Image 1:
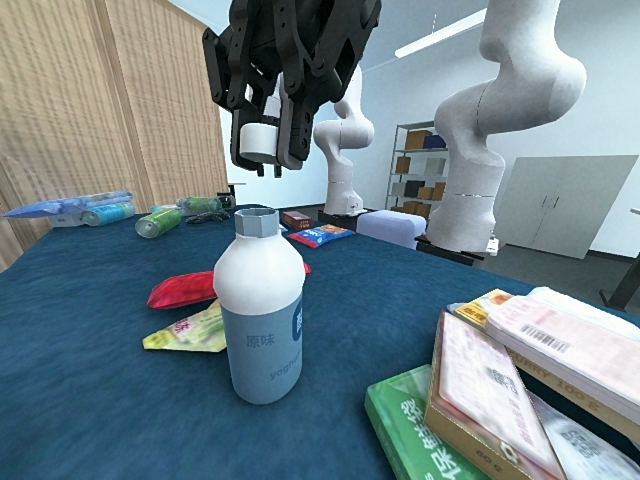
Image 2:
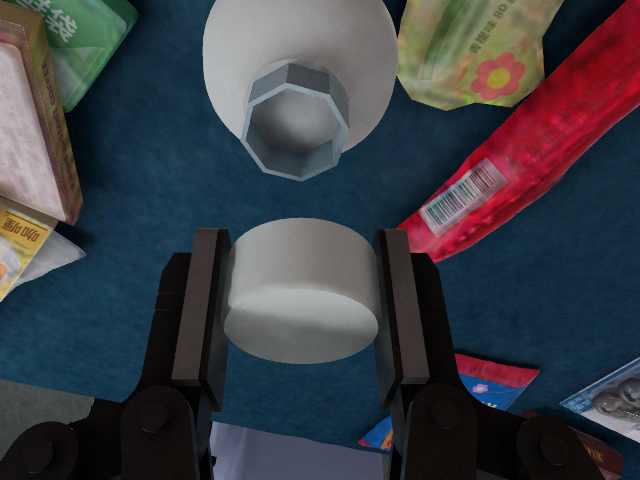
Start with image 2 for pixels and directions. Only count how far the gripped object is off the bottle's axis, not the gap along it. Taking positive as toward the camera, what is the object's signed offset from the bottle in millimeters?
-16.0 mm

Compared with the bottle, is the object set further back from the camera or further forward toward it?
Further back

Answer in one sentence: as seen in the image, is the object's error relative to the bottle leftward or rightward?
Its error is rightward.

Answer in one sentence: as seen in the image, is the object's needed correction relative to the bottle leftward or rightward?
Its needed correction is leftward.

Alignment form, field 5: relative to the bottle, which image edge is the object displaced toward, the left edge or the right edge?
Right edge

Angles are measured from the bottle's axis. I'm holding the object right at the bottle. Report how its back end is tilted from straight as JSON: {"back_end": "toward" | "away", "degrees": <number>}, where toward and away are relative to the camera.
{"back_end": "away", "degrees": 11}

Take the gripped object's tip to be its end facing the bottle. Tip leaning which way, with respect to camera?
Toward the camera.
